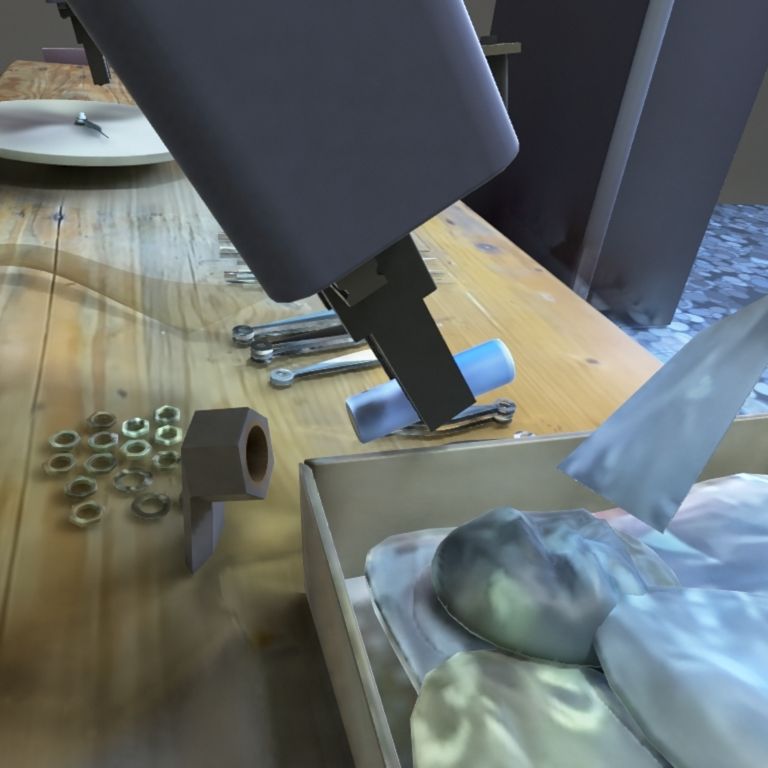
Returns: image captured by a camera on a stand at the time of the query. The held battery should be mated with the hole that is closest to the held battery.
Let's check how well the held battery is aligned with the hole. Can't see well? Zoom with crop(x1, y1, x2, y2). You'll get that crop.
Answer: crop(140, 100, 590, 550)
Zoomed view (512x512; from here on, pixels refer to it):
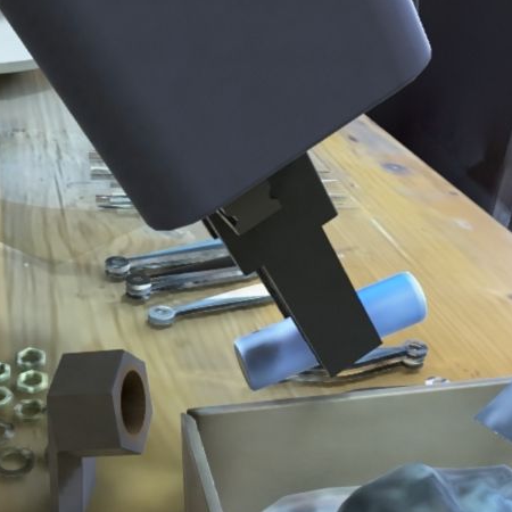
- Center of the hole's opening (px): [133, 402]
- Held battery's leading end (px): [242, 366]
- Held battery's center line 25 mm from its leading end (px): [330, 330]
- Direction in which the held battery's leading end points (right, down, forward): [-0.91, 0.36, -0.18]
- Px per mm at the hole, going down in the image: 3.8
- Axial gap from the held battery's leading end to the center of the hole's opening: 30 mm
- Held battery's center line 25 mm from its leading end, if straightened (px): [339, 360]
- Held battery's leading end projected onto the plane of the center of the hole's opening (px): [130, 374]

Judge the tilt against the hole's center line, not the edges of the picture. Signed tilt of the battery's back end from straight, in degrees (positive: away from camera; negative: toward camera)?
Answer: +20.3°

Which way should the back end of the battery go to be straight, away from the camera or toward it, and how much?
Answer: Toward the camera, 20.3 degrees.

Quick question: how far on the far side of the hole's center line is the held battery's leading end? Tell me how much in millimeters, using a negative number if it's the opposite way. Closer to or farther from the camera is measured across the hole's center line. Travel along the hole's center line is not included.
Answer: -1

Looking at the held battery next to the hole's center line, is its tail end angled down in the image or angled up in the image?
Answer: Up

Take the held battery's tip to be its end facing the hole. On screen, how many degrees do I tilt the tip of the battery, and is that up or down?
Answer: 18.6°, up
